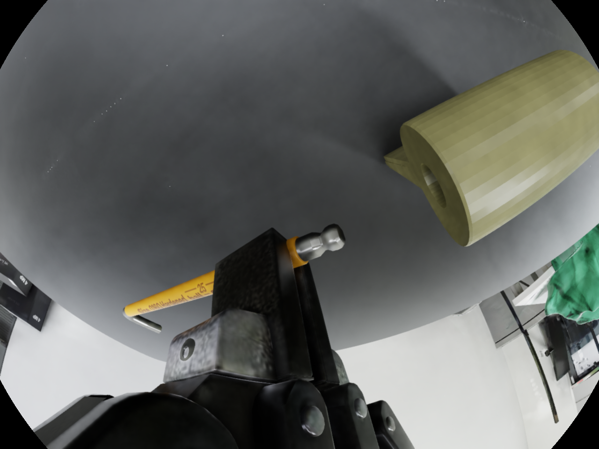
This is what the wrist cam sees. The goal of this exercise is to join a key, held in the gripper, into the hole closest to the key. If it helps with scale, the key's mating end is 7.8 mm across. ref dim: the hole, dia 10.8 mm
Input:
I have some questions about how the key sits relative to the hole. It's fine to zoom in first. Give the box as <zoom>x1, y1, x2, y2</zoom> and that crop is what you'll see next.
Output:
<zoom>230, 70, 490, 330</zoom>
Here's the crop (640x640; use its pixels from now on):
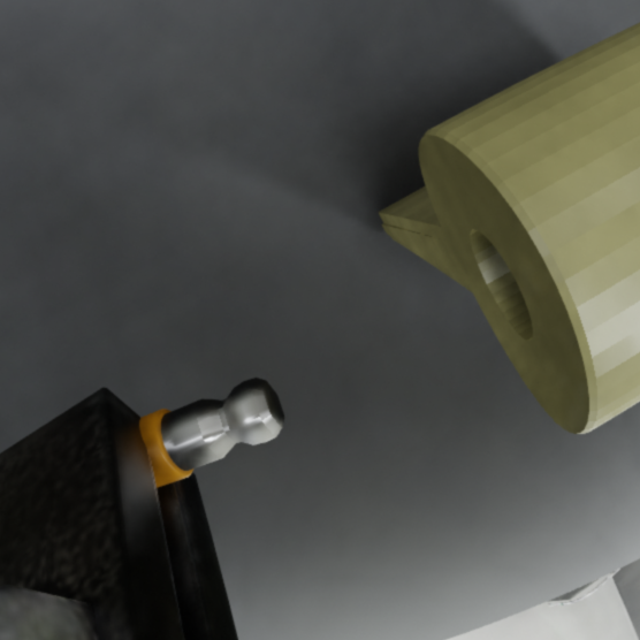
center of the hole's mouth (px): (501, 285)
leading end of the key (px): (275, 403)
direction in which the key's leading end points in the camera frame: [0.83, -0.37, -0.41]
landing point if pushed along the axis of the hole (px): (493, 286)
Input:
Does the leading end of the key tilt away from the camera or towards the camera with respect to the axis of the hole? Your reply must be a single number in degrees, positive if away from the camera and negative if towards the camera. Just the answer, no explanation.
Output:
-3.7
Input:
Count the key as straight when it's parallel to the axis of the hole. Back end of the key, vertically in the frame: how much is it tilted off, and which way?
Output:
4.8°, up
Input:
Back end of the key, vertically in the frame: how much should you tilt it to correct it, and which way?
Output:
4.8°, down
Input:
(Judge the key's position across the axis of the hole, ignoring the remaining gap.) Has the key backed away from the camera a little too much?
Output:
Yes
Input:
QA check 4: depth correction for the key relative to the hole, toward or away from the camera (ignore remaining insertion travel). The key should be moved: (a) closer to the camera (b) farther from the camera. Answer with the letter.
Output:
a
